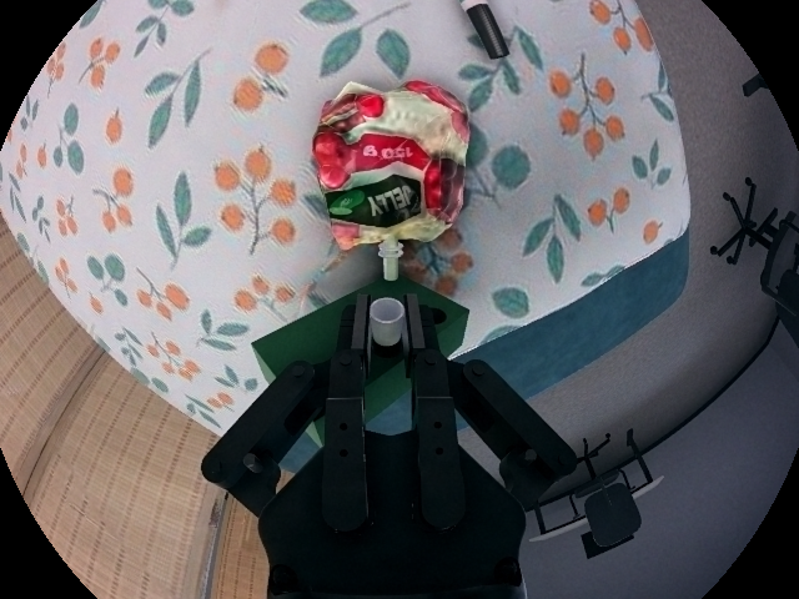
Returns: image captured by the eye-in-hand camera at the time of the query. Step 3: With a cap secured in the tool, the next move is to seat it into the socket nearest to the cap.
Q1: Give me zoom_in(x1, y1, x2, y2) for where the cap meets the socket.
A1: zoom_in(330, 270, 460, 400)
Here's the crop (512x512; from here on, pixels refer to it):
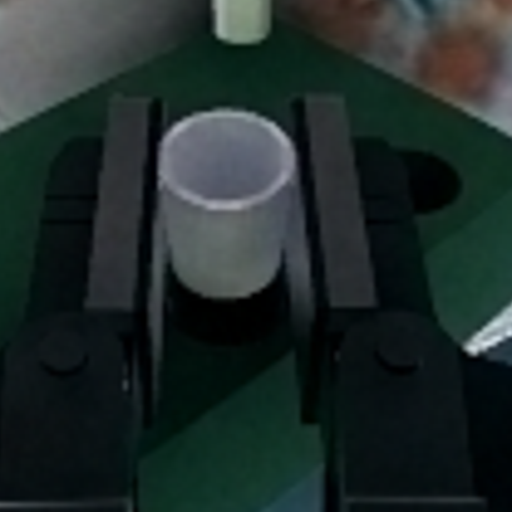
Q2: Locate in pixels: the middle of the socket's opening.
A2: (227, 301)
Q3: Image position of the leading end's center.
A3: (225, 260)
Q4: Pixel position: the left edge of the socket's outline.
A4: (168, 301)
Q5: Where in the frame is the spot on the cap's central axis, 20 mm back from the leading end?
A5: (226, 157)
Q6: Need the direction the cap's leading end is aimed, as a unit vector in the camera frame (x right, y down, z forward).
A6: [-0.03, 0.71, 0.70]
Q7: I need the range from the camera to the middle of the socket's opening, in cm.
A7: 16.0 cm
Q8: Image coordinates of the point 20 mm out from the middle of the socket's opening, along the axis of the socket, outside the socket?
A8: (227, 189)
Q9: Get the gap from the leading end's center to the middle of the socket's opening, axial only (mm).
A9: 9.5 mm
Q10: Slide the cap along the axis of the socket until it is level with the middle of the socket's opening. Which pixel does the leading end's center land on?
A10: (225, 312)
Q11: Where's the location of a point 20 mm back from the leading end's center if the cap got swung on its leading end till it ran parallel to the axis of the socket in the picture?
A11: (226, 138)
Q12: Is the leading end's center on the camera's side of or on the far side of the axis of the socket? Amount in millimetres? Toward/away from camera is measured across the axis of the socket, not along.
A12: Camera's side, 2.0 mm
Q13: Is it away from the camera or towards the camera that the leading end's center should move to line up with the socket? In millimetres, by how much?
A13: Away, 2.0 mm
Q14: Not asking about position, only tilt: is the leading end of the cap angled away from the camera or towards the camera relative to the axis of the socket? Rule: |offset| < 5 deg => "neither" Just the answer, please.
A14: Away
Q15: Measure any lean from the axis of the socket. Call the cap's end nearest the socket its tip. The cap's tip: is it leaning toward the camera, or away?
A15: away
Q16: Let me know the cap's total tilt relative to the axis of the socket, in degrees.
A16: 10 deg
